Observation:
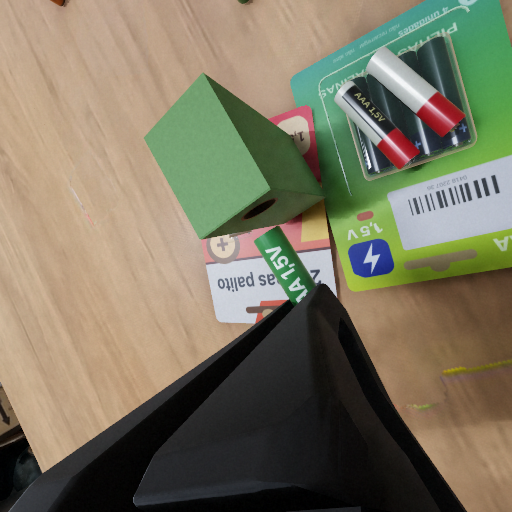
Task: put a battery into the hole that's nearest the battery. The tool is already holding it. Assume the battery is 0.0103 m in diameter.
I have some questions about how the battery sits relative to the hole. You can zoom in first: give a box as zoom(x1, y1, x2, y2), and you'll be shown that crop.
zoom(230, 190, 380, 340)
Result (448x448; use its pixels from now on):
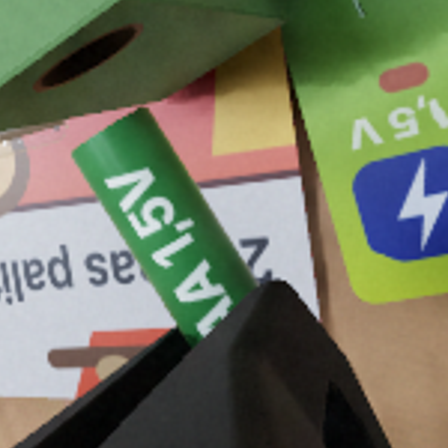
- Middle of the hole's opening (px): [88, 58]
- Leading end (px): [106, 128]
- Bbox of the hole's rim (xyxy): [40, 27, 136, 87]
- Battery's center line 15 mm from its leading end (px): [177, 240]
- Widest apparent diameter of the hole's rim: 111 px
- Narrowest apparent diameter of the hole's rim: 22 px
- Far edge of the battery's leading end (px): [108, 129]
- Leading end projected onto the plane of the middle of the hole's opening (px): [72, 68]
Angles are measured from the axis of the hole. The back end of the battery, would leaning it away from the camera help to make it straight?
No
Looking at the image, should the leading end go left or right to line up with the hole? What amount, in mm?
2.1 mm right
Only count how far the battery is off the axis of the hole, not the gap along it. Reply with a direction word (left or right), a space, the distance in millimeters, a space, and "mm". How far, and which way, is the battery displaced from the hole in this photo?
left 2.1 mm
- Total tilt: 5 deg
